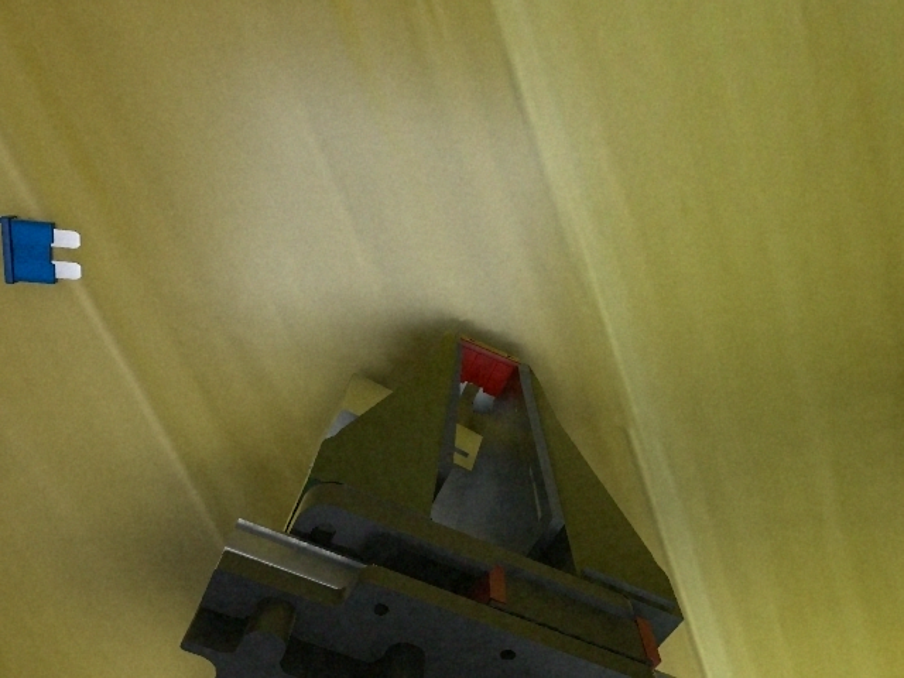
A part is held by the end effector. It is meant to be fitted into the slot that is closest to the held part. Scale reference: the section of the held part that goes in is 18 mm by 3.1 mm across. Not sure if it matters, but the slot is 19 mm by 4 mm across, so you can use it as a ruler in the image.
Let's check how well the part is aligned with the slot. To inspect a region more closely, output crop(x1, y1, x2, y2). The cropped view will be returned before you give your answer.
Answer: crop(400, 310, 580, 490)
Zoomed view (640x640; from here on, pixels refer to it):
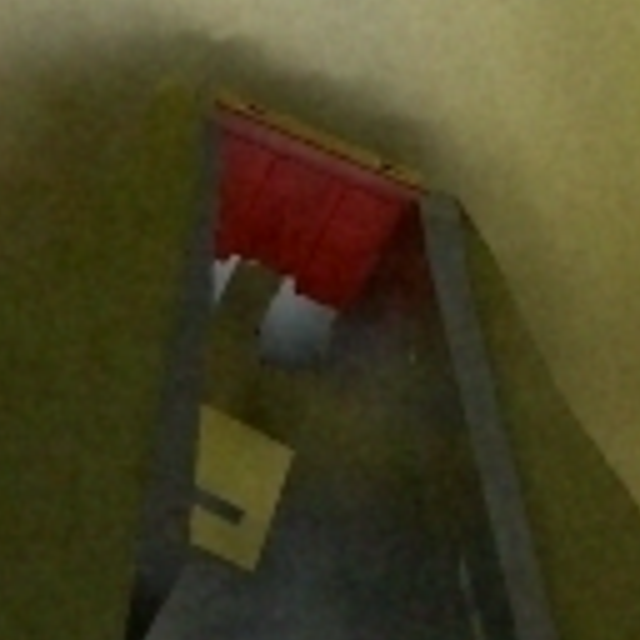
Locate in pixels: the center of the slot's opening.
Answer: x=150, y=472
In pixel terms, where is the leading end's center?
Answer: x=224, y=346
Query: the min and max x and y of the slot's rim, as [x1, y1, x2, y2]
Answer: [50, 413, 250, 532]
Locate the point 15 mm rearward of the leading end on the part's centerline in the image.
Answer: x=300, y=187
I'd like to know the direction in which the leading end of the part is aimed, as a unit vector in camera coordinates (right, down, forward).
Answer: [-0.41, 0.89, 0.22]
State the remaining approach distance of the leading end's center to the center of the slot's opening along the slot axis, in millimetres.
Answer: 12.2 mm
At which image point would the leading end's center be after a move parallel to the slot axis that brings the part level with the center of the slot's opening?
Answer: x=152, y=465
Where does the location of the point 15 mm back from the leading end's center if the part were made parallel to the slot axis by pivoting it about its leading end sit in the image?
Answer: x=315, y=195
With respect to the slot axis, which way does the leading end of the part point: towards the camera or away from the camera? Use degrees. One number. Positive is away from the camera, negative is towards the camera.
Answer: 1
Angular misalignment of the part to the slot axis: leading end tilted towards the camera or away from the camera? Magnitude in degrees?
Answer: away, 1 degree
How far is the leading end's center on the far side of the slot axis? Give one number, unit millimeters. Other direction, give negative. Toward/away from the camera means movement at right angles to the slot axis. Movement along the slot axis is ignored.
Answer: 1.7
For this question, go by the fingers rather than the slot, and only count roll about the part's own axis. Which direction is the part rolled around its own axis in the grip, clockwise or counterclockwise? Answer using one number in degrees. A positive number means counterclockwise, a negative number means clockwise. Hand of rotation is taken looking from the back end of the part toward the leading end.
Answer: -3
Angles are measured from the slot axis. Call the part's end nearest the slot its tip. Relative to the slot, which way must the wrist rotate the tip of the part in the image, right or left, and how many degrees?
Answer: Left, 5 degrees
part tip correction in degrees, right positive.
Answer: -5
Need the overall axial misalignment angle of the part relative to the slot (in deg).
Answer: 5 degrees
